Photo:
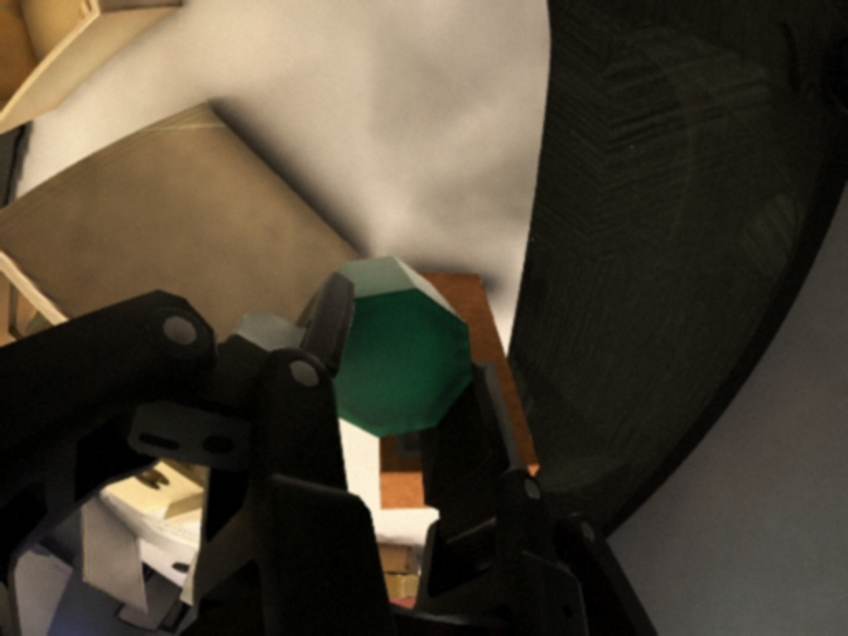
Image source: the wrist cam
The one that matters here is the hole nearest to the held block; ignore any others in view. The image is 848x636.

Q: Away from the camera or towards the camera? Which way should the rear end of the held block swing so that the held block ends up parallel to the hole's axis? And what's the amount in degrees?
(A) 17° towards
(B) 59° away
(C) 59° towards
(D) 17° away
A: A
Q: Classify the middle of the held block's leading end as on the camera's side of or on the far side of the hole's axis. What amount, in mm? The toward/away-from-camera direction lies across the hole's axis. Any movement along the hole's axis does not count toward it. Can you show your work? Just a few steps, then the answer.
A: Leading end at (395, 394), hole at (451, 404)
Gap along the axis ≈ 29.0 mm
Pushed straight in, it lands at (392, 446)
Its miss has a component of 50.3 px towards the camera
Scale that way ≈ 2.17 px/mm
Offset = 50.3 / 2.17 = 23.2 mm
Answer: camera's side, 23.2 mm
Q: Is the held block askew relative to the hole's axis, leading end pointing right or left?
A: right
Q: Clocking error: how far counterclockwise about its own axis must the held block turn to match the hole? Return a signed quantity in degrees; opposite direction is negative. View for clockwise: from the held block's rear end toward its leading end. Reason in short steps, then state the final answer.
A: Across its leading end, its midline runs from (365, 400) to (425, 388)
Matched to the hole, that would run from (365, 398) to (426, 390)
So it's rolled about 7° counterclockwise
Answer: -7
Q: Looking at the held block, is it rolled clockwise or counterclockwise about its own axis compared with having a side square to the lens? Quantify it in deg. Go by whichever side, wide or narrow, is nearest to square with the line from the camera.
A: counterclockwise, 4°
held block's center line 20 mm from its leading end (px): (386, 333)
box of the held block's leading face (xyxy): [360, 360, 442, 439]
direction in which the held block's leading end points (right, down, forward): [0.10, 0.93, 0.36]
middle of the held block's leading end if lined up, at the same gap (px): (462, 350)
